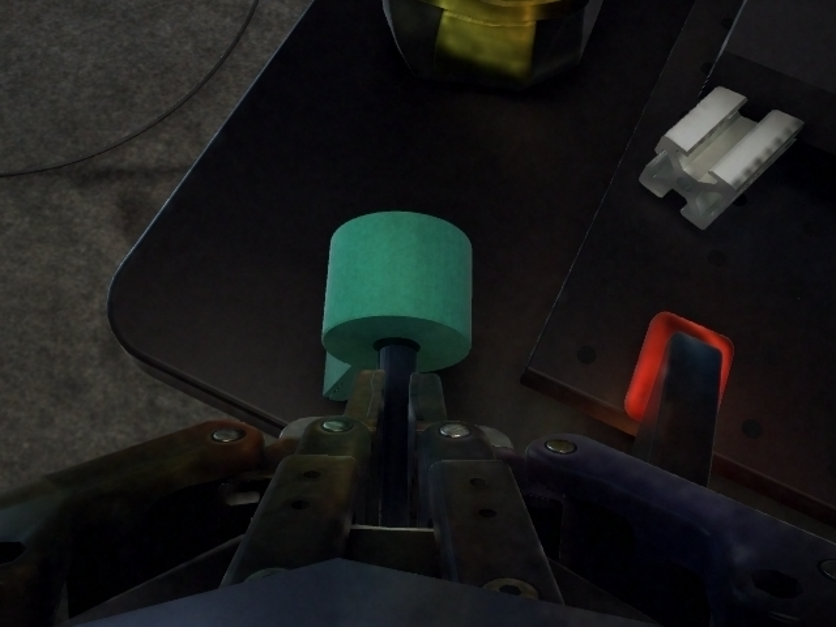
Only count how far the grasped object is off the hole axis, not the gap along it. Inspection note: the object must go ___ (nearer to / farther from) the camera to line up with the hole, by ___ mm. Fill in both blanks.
Farther from, 2.1 mm

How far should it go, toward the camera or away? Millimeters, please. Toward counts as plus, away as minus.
-2.1 mm

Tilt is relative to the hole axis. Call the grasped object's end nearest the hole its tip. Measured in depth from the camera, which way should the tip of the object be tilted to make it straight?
Toward the camera

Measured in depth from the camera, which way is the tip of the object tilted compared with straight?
Away from the camera

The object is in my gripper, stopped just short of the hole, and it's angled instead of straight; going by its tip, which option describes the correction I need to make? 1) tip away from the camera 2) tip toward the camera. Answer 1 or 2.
2
